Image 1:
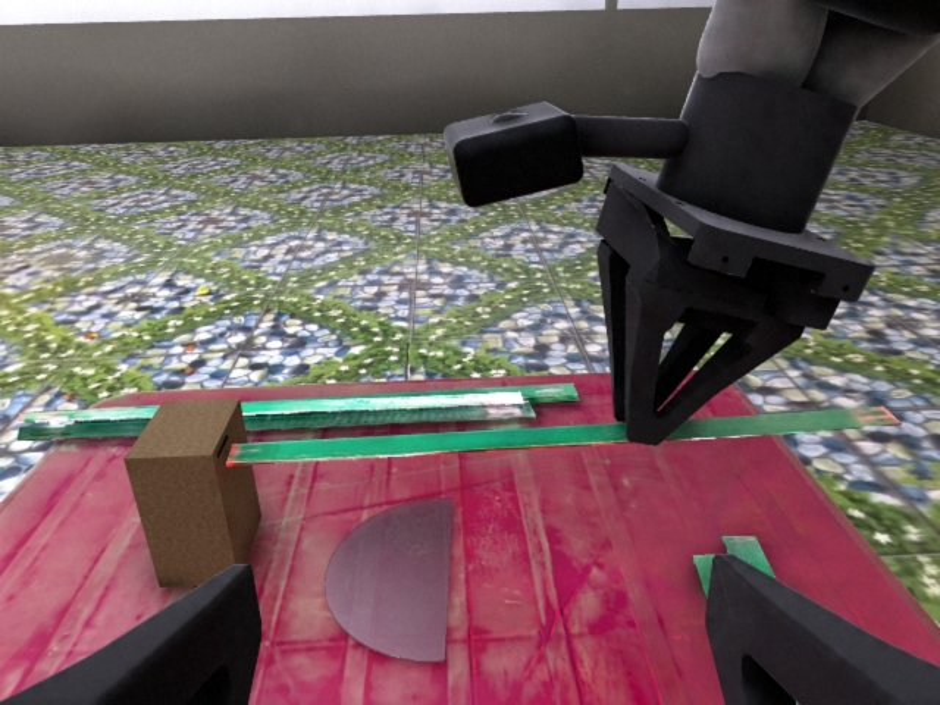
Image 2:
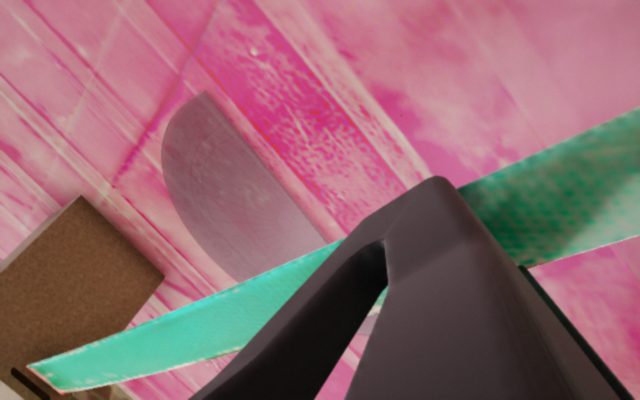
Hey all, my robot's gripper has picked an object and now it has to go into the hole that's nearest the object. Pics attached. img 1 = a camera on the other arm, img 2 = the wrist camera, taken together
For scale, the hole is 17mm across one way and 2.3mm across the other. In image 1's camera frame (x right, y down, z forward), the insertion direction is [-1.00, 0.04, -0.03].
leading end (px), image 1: (229, 454)
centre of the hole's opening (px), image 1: (222, 445)
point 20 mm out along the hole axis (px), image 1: (271, 443)
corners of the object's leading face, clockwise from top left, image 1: (232, 444), (232, 446), (225, 466), (225, 464)
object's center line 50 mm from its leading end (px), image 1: (350, 447)
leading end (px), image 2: (44, 379)
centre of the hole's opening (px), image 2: (30, 385)
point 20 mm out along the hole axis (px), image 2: (52, 381)
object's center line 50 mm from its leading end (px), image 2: (103, 357)
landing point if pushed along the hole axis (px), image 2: (42, 380)
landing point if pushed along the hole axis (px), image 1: (223, 455)

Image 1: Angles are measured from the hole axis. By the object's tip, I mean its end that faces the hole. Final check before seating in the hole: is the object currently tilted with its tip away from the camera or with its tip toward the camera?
It is tilted with its tip 4° toward the camera.

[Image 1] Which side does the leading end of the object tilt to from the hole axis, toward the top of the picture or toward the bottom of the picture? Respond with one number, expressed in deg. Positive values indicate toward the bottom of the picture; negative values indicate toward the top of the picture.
1
